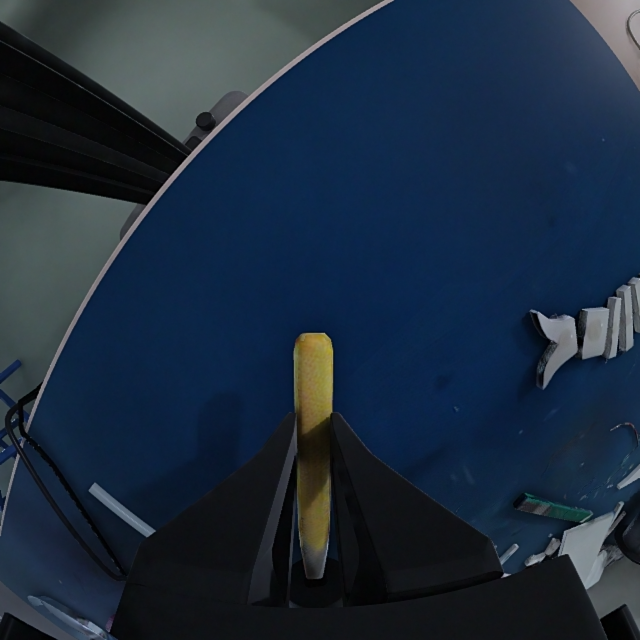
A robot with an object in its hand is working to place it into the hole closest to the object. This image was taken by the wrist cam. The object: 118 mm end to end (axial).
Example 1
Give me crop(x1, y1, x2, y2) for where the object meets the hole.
crop(260, 510, 360, 610)
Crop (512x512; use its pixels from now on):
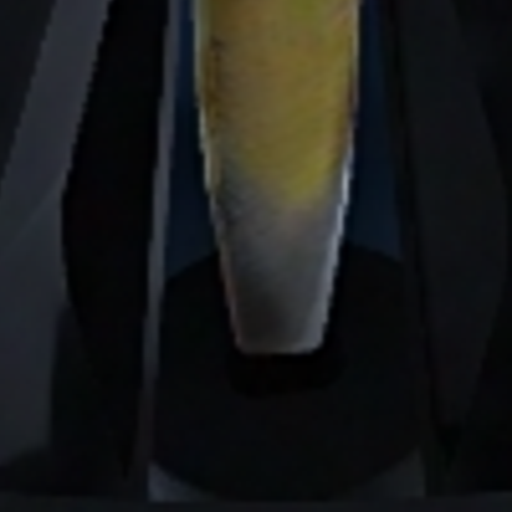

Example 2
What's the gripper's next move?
Tilt the object's rear end 8 deg left and 5 deg closer to the camera, pivoting on its leading end. Move the object 1 mm farther from the camera. Then guide it straight in.

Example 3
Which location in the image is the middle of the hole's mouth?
(284, 362)

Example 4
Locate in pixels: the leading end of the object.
(279, 338)

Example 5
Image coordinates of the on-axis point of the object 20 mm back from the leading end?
(277, 206)

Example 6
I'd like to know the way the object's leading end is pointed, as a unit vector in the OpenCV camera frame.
[0.00, 0.99, 0.11]

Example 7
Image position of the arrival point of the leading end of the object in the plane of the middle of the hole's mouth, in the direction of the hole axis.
(287, 366)

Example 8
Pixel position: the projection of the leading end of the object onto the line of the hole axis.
(276, 334)

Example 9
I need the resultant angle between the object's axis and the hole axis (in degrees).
10
